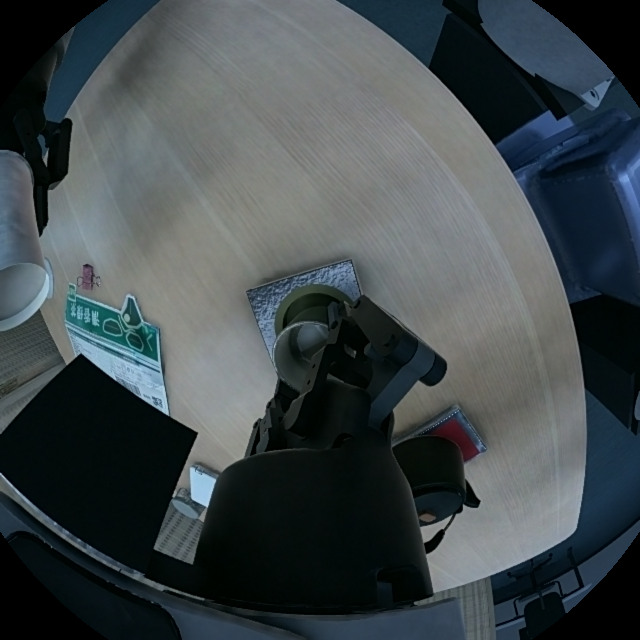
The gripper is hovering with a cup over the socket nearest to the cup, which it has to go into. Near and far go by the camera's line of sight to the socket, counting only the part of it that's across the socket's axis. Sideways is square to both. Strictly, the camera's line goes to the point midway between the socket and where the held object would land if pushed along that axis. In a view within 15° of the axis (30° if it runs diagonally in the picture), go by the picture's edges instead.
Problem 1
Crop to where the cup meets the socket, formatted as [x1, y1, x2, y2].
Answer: [270, 240, 430, 400]
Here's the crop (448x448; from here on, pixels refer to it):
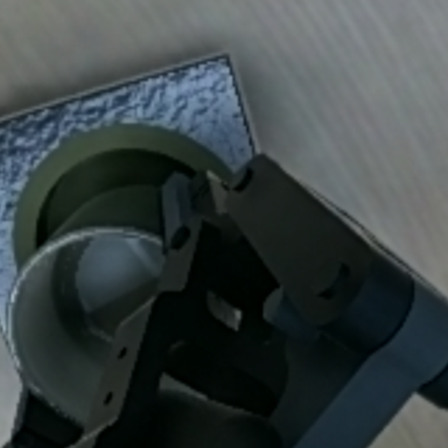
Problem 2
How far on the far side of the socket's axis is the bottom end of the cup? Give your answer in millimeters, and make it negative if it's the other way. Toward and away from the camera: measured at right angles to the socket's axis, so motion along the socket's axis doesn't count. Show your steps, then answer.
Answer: Leading end at [146, 279], socket at [133, 249]
Gap along the axis ≈ 2.0 mm
Pushed straight in, it lands at [147, 276]
Its miss has a component of 17.8 px away from the camera
Scale that way ≈ 3.27 px/mm
Offset = 17.8 / 3.27 = 5.4 mm
=> 5.4
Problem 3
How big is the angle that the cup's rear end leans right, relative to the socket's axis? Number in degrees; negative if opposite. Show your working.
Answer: Leading end at [146, 279]
20 mm back along its center line: [133, 308]
If it were straight, that would be at [134, 307]
The difference has a component of 0.7 px left
At about 3.89 px/mm, that's 0.7 / 3.89 = 0.2 mm
Its rear end leans asin(0.2 / 20) = 1° that way, so its leading end points right
=> -1
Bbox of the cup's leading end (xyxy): [53, 184, 244, 365]
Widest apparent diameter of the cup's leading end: 194 px
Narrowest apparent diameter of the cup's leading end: 177 px
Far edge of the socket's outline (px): [94, 331]
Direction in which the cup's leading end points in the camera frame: [0.18, -0.30, 0.93]
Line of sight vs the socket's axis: 22°
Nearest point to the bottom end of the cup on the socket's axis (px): [132, 252]
